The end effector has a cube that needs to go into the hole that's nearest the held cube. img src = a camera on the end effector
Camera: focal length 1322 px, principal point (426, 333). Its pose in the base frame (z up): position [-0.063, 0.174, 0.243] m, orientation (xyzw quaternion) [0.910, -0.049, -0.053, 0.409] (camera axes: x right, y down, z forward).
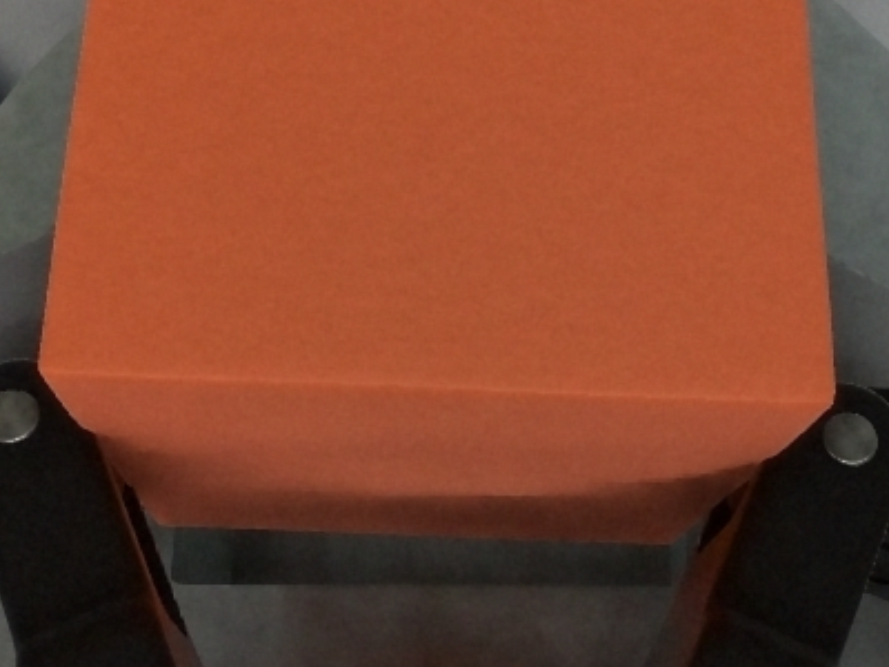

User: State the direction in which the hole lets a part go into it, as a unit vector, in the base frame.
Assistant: [-0.03, -0.94, -0.35]
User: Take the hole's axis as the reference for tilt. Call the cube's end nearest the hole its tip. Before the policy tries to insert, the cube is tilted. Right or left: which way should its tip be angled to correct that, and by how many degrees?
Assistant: Right, 8 degrees
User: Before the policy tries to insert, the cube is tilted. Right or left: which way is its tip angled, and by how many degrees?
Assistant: Left, 8 degrees
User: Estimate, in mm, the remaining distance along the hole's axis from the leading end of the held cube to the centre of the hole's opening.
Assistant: 15 mm
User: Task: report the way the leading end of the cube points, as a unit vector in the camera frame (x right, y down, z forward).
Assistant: [-0.03, 0.35, 0.94]
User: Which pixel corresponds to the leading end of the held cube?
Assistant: (425, 298)
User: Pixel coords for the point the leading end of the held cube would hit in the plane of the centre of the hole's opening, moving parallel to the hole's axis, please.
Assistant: (438, 341)
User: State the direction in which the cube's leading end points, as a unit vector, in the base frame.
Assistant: [-0.18, -0.92, -0.36]
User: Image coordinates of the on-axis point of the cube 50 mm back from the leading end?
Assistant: (443, 95)
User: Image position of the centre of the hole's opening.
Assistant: (429, 342)
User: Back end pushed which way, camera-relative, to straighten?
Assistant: Away from the camera.
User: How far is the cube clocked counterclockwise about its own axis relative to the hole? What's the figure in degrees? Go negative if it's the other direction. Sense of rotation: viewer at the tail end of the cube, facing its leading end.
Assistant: -1
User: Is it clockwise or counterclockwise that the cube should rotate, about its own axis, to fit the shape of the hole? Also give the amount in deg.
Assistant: counterclockwise, 1°
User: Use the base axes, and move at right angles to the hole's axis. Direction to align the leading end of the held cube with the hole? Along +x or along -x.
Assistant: -x
